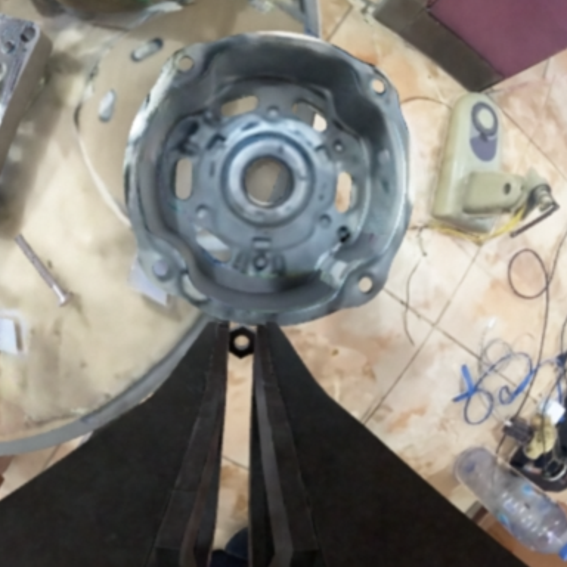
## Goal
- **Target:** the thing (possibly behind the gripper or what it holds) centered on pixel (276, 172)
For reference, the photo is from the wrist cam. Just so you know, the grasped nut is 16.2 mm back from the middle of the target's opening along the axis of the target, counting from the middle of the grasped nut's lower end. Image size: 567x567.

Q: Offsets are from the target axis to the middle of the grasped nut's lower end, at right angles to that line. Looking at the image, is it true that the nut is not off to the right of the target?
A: Yes

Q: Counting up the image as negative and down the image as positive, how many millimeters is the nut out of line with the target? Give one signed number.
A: +43.4 mm

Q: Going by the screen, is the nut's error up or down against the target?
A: The error is down on the screen.

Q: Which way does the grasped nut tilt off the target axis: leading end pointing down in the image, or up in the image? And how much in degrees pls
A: Hard to tell from this view: probably between 26.0 deg up and 5.0 deg down. A closer look or another angle would help.

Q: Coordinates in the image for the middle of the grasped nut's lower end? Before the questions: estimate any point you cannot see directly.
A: (241, 339)

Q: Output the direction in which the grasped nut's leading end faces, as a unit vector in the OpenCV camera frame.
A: [0.02, 0.03, 1.00]

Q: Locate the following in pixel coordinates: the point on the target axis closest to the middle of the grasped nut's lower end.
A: (285, 164)

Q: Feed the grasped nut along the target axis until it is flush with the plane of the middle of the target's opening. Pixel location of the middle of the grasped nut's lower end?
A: (238, 322)
